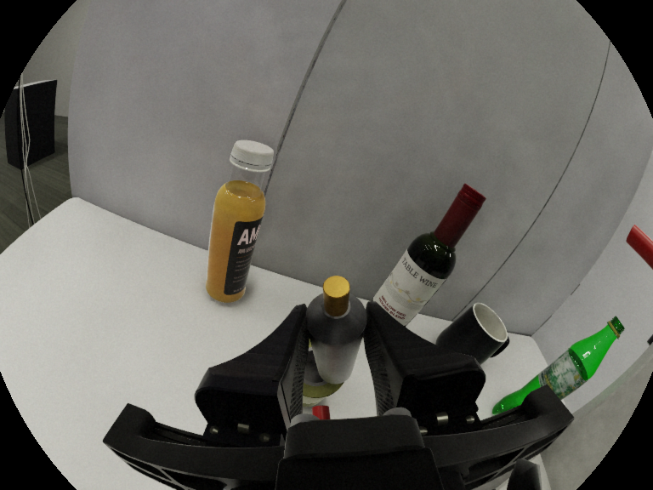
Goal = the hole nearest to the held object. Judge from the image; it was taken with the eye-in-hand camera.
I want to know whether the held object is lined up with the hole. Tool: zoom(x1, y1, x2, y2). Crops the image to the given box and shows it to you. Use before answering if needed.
zoom(240, 270, 410, 440)
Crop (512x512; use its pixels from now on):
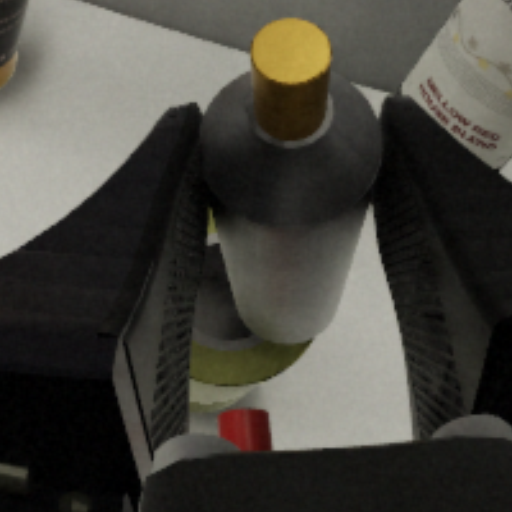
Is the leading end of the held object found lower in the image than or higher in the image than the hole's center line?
Lower
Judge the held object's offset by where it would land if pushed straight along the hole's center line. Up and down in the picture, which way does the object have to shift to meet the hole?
Up
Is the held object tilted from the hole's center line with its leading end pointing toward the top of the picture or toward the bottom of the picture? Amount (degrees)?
0°
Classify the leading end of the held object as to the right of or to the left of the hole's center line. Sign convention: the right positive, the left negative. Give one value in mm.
15
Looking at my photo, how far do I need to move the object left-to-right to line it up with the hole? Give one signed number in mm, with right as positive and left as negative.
-15 mm
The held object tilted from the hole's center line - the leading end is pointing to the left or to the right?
Right
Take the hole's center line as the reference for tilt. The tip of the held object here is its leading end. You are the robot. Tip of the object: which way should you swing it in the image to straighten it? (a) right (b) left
b
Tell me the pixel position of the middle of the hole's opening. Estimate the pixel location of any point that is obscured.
[228, 290]
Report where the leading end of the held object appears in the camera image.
[287, 296]
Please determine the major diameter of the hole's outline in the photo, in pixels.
105 px
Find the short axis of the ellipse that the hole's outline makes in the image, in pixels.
97 px
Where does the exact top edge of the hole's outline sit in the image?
[229, 242]
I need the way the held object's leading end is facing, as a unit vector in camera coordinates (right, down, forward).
[0.03, 0.68, 0.73]
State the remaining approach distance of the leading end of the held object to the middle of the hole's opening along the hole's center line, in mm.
Can't tell exactly at this size: probably 0 to 19 mm. A closer look would settle it.
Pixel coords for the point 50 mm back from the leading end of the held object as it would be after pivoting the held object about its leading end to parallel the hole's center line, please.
[338, 242]
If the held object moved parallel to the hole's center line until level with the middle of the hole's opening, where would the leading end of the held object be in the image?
[283, 300]
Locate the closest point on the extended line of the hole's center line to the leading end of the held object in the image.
[230, 286]
